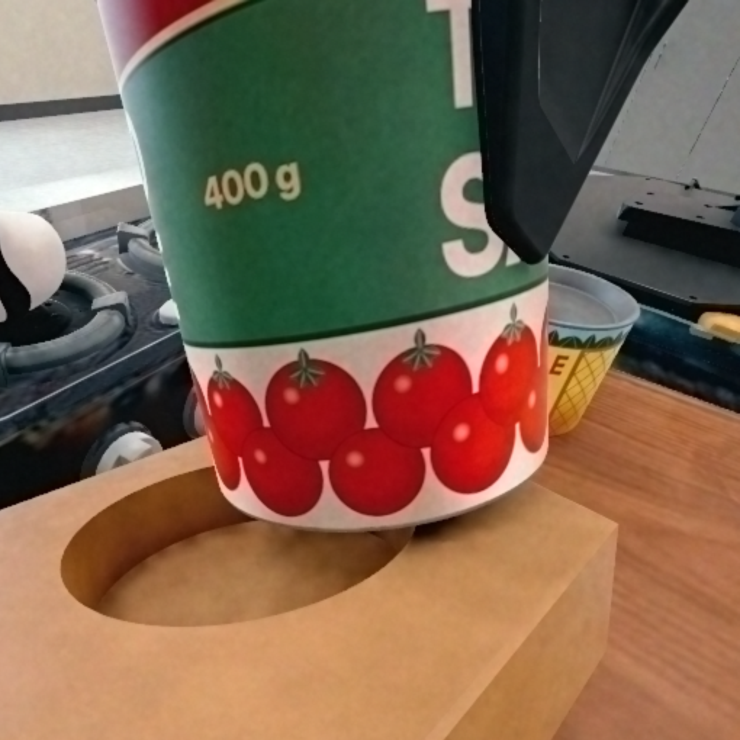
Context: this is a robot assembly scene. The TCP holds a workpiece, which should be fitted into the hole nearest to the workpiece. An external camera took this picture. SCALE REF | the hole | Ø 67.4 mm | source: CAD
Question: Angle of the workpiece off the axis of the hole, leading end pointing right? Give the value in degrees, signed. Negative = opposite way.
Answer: 3

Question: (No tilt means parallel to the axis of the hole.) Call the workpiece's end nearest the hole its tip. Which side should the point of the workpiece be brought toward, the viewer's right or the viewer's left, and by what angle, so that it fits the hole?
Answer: The viewer's left, 3°

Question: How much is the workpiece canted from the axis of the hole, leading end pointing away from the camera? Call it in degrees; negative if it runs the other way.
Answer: 2

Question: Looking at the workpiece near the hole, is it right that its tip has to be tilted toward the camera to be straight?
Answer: Yes

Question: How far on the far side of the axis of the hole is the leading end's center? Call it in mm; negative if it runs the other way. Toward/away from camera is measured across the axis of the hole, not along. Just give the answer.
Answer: 10.2

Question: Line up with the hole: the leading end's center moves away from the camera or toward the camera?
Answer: toward
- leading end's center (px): [372, 451]
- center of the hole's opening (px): [239, 516]
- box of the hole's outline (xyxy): [60, 456, 416, 625]
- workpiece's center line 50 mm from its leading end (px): [338, 184]
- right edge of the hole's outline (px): [412, 496]
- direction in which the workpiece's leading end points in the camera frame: [0.19, 0.91, 0.37]
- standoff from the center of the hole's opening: 6.5 mm
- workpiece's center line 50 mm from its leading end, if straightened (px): [352, 183]
